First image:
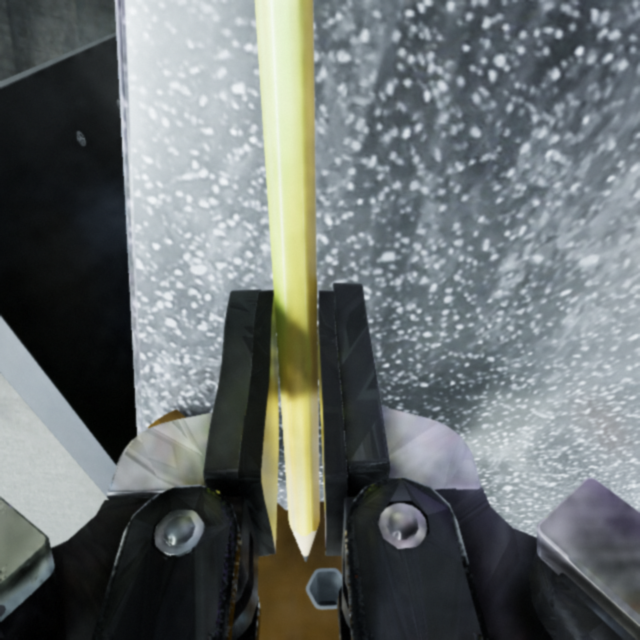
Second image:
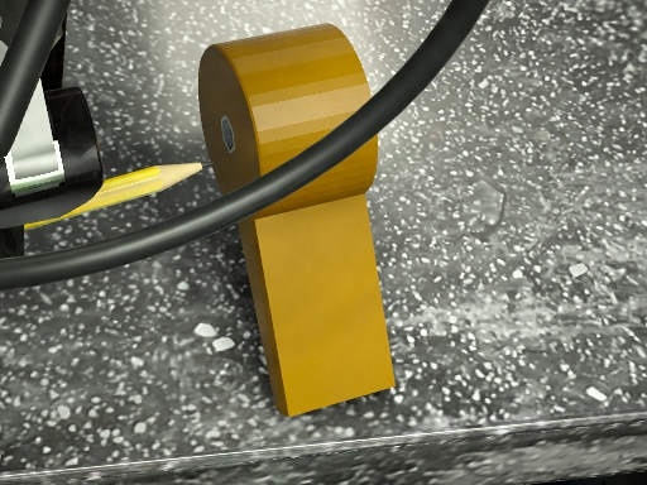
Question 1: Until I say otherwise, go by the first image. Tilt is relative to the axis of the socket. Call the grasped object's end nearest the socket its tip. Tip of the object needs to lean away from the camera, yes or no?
Yes

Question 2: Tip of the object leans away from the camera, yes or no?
No

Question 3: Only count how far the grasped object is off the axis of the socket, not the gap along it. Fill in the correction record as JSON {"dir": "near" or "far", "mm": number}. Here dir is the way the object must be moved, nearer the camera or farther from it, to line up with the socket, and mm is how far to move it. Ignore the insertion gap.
{"dir": "near", "mm": 4.4}

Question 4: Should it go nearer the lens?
Yes

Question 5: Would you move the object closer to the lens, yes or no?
Yes

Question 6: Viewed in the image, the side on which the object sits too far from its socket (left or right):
Left

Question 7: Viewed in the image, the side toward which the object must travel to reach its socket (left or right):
Right

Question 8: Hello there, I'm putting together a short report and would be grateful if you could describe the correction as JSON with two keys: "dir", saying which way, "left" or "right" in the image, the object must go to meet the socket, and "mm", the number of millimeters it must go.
{"dir": "right", "mm": 5.1}
